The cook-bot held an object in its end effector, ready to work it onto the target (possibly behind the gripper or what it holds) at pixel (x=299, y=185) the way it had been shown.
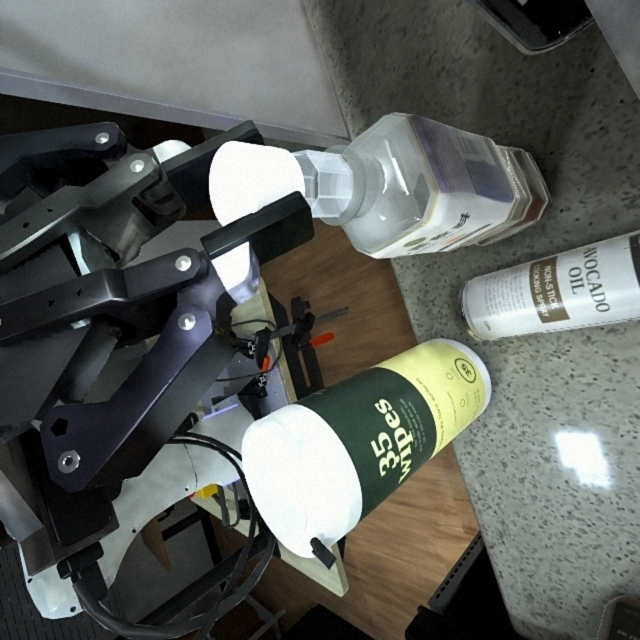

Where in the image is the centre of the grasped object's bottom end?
[277, 193]
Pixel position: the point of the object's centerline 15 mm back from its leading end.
[244, 190]
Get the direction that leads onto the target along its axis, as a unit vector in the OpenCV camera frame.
[0.73, -0.20, 0.65]
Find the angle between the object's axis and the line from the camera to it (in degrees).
52
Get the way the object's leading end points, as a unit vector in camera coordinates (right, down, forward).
[0.70, -0.19, 0.68]
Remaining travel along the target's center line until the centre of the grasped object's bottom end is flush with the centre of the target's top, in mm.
8.7 mm
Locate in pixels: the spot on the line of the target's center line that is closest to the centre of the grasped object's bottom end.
[281, 184]
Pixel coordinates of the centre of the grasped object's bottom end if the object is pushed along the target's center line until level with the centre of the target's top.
[295, 193]
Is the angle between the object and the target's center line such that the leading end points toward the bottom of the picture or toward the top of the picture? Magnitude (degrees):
1° down
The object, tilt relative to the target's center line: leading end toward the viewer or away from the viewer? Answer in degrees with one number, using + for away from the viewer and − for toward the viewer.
2
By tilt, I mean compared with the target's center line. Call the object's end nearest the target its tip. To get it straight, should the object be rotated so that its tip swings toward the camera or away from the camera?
Toward the camera
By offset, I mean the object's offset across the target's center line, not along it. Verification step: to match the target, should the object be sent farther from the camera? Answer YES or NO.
NO
